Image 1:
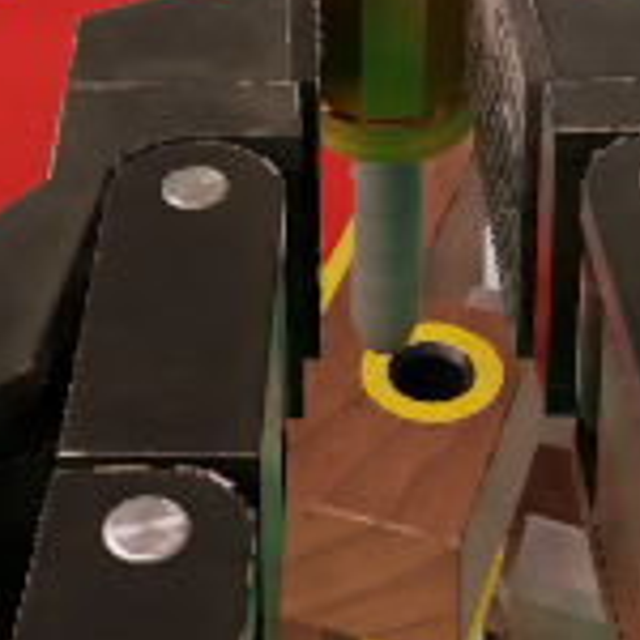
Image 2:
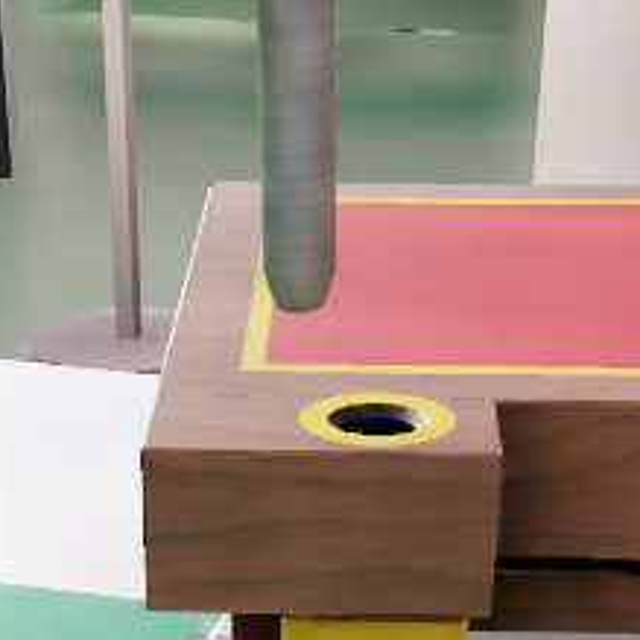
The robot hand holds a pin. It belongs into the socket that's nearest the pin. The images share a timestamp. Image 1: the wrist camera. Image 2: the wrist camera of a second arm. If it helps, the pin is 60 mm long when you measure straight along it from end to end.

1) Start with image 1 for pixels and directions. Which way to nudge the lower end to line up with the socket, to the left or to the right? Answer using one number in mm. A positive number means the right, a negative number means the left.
4.1
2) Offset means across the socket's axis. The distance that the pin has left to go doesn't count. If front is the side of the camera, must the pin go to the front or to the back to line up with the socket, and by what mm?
To the back, 5.6 mm.
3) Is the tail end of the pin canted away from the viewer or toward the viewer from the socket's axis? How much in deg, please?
toward, 1.4 degrees
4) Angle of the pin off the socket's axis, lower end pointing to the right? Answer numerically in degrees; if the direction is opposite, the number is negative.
-0.7
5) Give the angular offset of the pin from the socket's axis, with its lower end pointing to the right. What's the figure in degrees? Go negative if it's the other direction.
-0.7
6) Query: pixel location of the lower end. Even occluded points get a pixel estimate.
x=386, y=340
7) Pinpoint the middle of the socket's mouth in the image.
x=431, y=370
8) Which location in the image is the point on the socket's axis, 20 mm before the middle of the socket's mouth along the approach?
x=432, y=190
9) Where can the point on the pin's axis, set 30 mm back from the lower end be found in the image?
x=389, y=54
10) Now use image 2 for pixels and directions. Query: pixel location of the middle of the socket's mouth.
x=377, y=418
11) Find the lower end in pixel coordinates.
x=300, y=307
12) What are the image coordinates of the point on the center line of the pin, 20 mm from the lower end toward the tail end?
x=297, y=33
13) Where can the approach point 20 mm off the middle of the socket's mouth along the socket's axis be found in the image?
x=386, y=157
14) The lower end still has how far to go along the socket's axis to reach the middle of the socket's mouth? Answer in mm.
8.1 mm
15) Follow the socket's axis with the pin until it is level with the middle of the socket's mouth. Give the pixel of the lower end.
x=298, y=408
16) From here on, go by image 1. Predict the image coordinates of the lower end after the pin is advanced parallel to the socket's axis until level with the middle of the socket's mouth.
x=386, y=413
